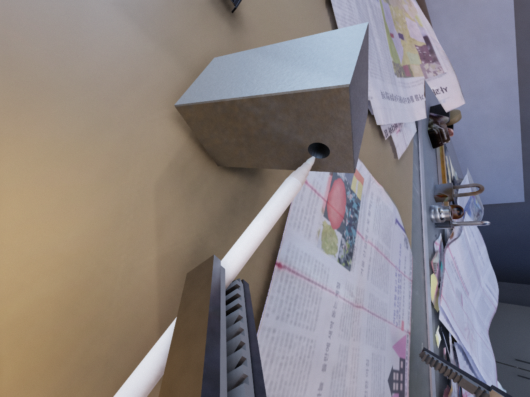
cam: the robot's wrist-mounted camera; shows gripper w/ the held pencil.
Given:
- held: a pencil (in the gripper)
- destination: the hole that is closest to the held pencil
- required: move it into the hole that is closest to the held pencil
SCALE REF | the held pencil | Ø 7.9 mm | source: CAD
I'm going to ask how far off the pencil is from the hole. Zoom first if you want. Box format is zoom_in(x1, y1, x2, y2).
zoom_in(260, 130, 360, 230)
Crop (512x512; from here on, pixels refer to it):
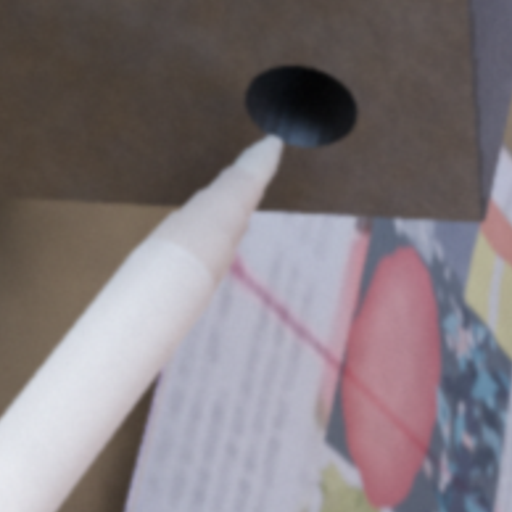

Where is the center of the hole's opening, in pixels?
[300, 107]

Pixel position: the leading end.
[277, 139]

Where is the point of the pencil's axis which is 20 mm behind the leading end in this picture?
[158, 294]

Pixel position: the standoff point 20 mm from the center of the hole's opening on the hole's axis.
[242, 282]

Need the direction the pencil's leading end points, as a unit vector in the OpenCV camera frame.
[0.58, -0.73, 0.36]

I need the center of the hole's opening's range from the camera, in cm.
11.1 cm

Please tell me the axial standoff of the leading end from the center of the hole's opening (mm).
1.9

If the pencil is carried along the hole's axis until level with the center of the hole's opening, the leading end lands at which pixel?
[282, 124]

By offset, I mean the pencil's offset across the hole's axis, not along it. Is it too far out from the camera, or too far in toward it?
Too far out from the camera, 2.7 mm.

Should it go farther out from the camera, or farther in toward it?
Farther in toward the camera, 2.7 mm.

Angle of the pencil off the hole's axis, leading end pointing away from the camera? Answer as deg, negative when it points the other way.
-4

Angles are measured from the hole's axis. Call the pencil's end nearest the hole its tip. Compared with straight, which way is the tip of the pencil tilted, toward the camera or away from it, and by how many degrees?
Toward the camera, 4°

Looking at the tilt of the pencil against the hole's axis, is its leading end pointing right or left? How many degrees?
15 deg right

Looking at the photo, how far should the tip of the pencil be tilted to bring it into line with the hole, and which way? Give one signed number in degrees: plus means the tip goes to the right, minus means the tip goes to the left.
-15°
